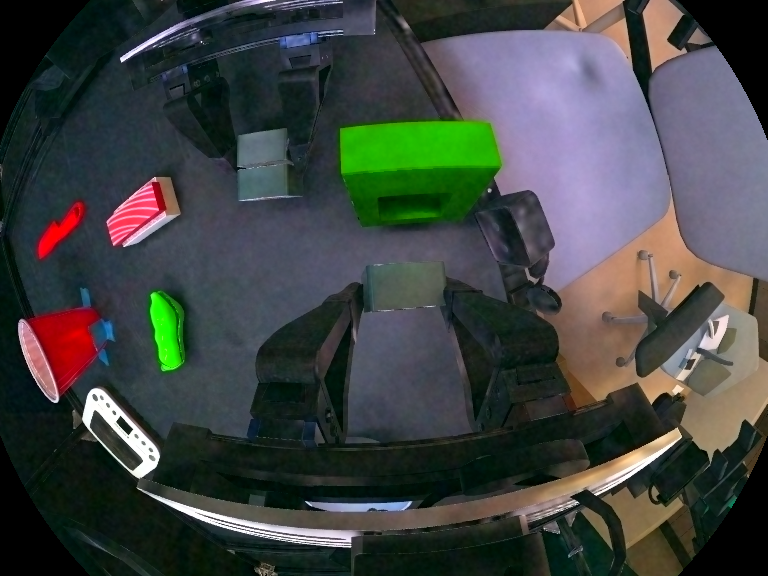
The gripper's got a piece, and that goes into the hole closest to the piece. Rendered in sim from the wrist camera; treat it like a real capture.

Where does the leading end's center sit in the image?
(398, 268)
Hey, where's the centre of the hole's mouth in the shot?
(413, 207)
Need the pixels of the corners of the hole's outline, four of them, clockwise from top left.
(376, 197), (453, 192), (441, 216), (379, 221)
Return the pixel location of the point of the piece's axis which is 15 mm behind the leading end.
(401, 297)
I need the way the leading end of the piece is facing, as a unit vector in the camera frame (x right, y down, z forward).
[-0.09, -0.99, 0.08]
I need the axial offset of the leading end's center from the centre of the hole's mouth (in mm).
33.5
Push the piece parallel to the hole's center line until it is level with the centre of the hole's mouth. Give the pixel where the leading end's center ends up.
(393, 207)
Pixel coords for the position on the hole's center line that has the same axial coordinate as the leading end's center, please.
(419, 267)
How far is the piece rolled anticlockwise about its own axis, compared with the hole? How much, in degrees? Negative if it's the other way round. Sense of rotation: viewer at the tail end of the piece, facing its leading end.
-11
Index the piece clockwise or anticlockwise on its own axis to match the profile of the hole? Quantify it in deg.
11° anticlockwise
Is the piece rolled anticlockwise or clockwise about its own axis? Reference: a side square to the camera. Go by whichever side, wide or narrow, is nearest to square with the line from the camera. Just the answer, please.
Clockwise
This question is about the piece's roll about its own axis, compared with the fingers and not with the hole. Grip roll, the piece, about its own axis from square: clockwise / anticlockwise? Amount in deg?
10° clockwise
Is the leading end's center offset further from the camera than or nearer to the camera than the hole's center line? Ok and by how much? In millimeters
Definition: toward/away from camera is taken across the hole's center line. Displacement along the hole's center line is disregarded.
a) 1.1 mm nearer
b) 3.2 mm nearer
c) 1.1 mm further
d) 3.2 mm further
b
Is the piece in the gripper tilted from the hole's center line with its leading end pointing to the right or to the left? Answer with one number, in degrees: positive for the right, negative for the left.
-1
